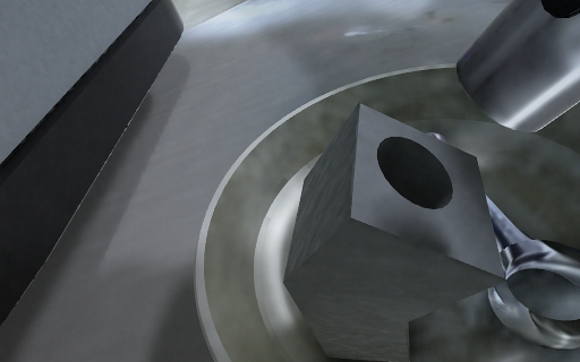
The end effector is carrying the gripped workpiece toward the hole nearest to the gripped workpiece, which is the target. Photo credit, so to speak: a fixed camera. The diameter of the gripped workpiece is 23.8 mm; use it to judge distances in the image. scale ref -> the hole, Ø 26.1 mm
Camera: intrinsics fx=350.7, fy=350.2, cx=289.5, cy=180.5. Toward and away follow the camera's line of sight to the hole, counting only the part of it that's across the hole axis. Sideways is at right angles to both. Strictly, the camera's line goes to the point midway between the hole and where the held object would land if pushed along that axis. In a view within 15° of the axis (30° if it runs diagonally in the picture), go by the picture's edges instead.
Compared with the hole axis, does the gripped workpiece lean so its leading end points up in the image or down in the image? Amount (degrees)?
1 deg up
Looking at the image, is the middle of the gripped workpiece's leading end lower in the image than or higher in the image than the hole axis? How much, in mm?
0 mm
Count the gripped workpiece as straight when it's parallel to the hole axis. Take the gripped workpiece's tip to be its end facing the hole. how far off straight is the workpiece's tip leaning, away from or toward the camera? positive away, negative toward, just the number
+4°
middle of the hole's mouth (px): (415, 170)
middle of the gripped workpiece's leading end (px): (497, 94)
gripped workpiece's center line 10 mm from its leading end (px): (535, 60)
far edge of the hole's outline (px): (433, 154)
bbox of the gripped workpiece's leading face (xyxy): [452, 57, 540, 135]
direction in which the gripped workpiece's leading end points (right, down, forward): [-0.33, 0.52, 0.79]
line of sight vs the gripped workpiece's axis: 67 deg
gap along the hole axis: 30 mm
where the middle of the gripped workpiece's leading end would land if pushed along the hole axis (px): (414, 169)
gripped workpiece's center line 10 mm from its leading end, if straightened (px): (535, 58)
